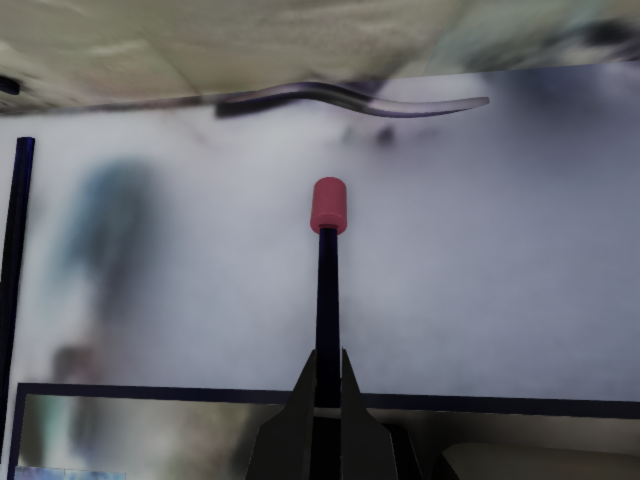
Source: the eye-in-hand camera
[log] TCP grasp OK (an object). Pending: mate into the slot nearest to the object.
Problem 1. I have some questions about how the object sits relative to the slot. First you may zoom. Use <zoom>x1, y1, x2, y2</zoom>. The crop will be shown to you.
<zoom>270, 180, 370, 280</zoom>
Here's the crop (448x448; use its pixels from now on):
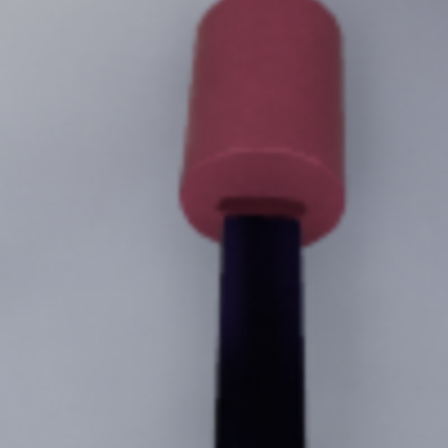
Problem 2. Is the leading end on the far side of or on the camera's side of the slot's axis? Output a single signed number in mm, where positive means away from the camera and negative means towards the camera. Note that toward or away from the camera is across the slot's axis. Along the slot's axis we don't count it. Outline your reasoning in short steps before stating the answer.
Leading end at (261, 219), slot at (262, 205)
Gap along the axis ≈ 4.6 mm
Pushed straight in, it lands at (263, 192)
Its miss has a component of 13.1 px towards the camera
Scale that way ≈ 4.69 px/mm
Offset = 13.1 / 4.69 = 2.8 mm
Answer: -2.8
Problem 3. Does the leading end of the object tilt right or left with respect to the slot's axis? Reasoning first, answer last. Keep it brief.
Leading end at (261, 219)
30 mm back along its center line: (262, 427)
If it were straight, that would be at (253, 427)
The difference has a component of 8.8 px right
At about 8.81 px/mm, that's 8.8 / 8.81 = 1.0 mm
Its tail end leans asin(1.0 / 30) = 2° that way, so its leading end points left
Answer: left
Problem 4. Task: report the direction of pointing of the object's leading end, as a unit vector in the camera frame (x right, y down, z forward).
[0.02, -0.81, 0.58]
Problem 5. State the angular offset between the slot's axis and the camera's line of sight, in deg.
51 degrees
